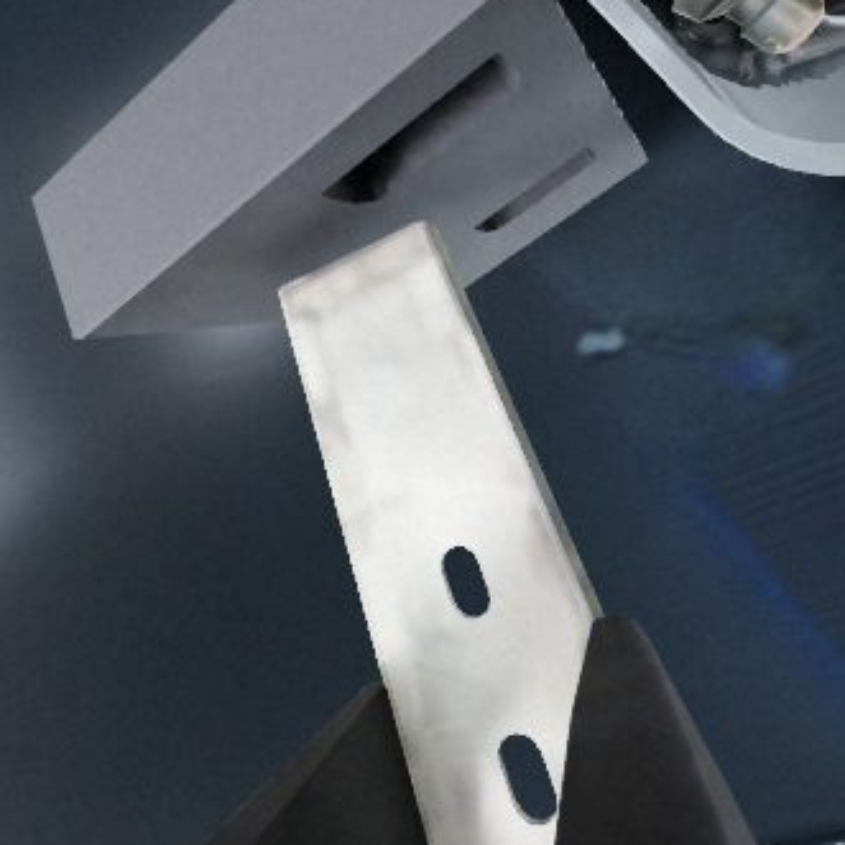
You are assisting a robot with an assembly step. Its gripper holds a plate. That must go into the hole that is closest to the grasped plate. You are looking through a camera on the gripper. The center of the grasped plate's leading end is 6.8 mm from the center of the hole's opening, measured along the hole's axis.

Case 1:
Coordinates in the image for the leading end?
[360, 259]

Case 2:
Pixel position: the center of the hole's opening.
[426, 138]

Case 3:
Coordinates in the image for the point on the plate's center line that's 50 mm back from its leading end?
[552, 808]

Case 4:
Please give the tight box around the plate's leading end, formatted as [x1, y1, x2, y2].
[275, 216, 442, 297]

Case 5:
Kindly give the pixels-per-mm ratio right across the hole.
8.2

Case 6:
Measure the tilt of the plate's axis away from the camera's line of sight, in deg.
71°

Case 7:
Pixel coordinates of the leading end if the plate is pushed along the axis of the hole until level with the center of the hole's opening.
[334, 214]

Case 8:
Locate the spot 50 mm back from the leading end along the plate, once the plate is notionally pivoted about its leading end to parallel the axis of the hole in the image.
[636, 750]

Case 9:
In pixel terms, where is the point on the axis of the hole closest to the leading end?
[458, 183]

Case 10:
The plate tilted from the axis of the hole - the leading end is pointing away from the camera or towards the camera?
away

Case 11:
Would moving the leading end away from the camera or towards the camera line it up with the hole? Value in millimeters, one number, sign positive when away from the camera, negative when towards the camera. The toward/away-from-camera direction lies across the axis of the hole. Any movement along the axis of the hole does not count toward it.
-6

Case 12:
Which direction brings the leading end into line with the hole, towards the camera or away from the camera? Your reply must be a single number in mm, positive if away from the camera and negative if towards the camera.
-6

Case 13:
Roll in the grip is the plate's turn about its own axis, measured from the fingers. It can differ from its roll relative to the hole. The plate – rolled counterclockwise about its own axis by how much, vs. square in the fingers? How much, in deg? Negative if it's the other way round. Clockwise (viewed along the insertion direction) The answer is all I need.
-3

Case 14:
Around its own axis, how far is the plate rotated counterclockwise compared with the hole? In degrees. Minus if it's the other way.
-9

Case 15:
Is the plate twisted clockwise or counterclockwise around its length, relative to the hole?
clockwise

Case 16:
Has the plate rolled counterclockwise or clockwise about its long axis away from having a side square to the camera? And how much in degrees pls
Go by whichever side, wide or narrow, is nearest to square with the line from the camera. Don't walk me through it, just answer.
counterclockwise, 17°

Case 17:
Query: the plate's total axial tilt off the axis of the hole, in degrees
10°
